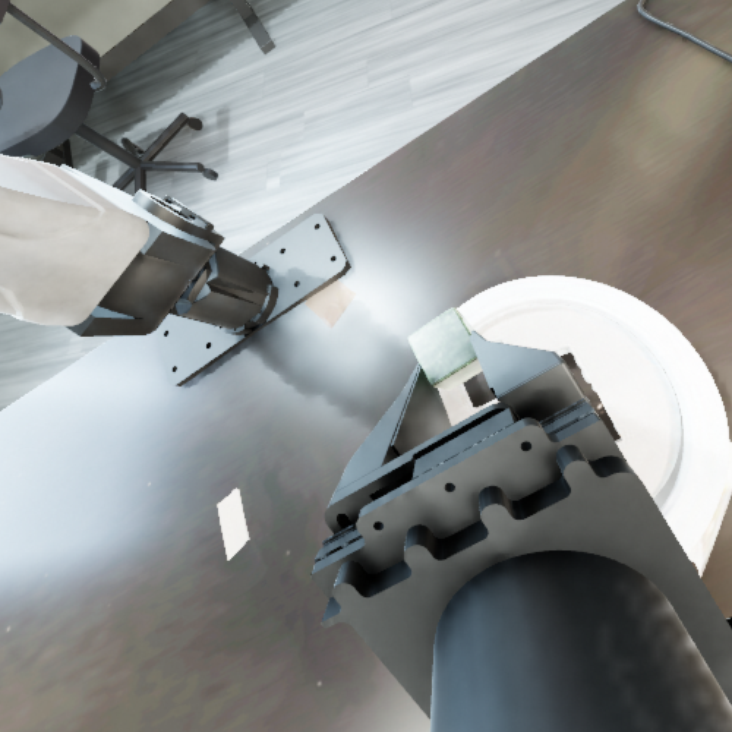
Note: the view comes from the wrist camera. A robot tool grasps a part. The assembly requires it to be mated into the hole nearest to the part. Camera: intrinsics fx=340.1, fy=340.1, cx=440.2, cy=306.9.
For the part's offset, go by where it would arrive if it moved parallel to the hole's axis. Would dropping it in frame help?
Yes
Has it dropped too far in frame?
No
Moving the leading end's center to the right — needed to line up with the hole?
yes
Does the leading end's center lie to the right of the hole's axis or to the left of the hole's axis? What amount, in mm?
left, 10.4 mm
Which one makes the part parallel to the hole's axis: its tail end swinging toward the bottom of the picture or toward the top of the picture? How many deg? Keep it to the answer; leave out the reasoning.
down, 1 degree
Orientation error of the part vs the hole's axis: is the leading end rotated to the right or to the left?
right
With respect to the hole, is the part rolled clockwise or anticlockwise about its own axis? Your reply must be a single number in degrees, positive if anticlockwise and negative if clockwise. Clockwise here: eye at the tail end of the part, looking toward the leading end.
+6
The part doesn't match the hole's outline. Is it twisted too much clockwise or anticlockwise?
anticlockwise
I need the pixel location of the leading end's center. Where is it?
(459, 355)
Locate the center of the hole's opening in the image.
(487, 373)
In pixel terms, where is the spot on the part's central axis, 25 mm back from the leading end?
(445, 346)
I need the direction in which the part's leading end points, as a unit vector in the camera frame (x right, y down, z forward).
[0.32, 0.29, 0.90]
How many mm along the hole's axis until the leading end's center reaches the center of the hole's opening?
Can't tell exactly when looking along the axis: about 20 to 44 mm. A look from the side would help.
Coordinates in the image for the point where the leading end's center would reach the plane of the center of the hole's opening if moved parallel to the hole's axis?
(471, 364)
